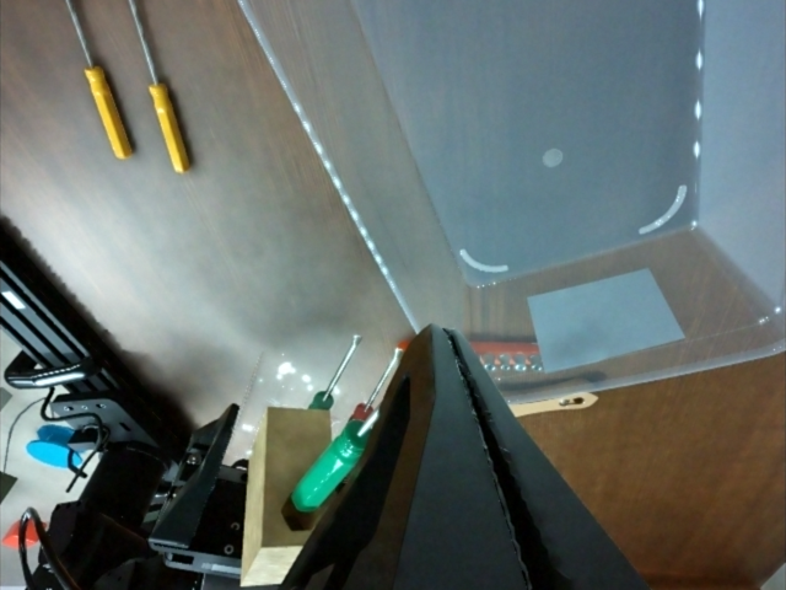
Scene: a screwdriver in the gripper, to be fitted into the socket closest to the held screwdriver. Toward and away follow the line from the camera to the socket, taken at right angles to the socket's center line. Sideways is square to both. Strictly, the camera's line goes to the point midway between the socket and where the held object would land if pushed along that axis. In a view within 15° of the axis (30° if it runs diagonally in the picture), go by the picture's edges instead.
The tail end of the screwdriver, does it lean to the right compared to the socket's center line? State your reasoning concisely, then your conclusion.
Leading end at [304, 499]
50 mm back along its center line: [357, 436]
If it were straight, that would be at [341, 437]
The difference has a component of 13.5 px to the right
At about 3.11 px/mm, that's 13.5 / 3.11 = 4.3 mm
Its tail end leans asin(4.3 / 50) = 5° that way, so its leading end points to the left
Answer: Yes
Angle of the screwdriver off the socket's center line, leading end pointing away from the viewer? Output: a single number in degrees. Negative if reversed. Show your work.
If it were straight, the screwdriver would be seen about 25° from end-on
It's seen about 29° from end-on
Its tail end leans 29 - 25 = 4° away from the viewer, so its leading end points toward the viewer
Answer: -4
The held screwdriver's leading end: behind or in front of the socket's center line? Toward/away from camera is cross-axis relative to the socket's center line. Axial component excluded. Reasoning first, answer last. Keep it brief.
Leading end at [304, 499], socket at [301, 510]
Gap along the axis ≈ 3.1 mm
Pushed straight in, it lands at [302, 502]
Its miss has a component of 7.0 px away from the viewer
Scale that way ≈ 2.62 px/mm
Offset = 7.0 / 2.62 = 2.7 mm
Answer: Behind
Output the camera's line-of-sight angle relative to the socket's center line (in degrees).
24 degrees
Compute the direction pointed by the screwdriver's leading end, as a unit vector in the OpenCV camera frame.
[-0.46, 0.67, 0.58]
